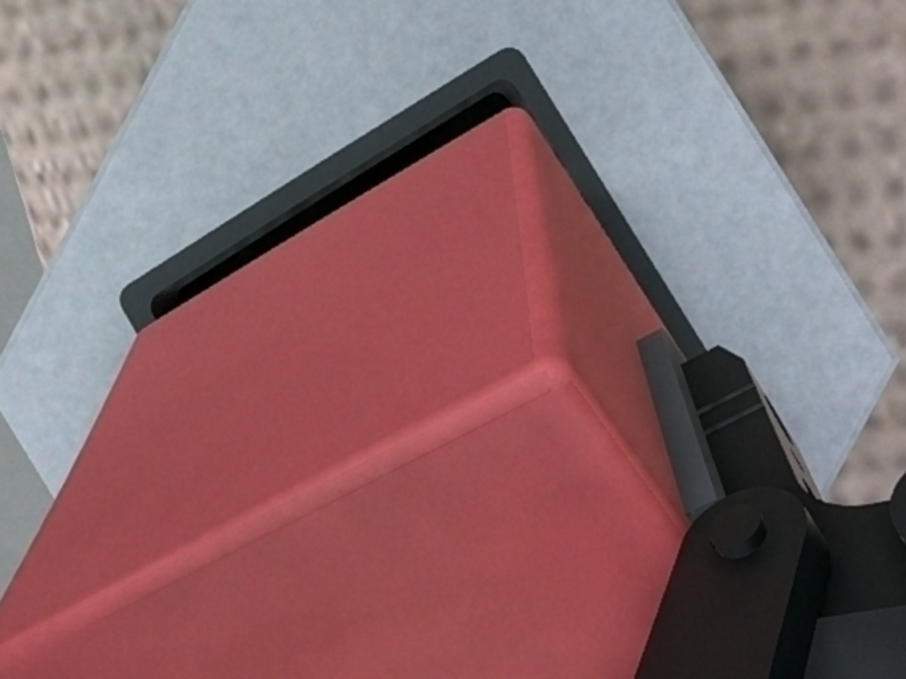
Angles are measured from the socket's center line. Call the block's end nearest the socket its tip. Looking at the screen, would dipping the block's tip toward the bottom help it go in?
Yes
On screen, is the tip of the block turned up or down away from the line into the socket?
up
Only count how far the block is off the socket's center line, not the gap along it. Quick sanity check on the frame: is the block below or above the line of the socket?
Below
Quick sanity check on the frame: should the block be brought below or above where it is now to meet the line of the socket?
Above
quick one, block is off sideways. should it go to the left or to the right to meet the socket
to the left
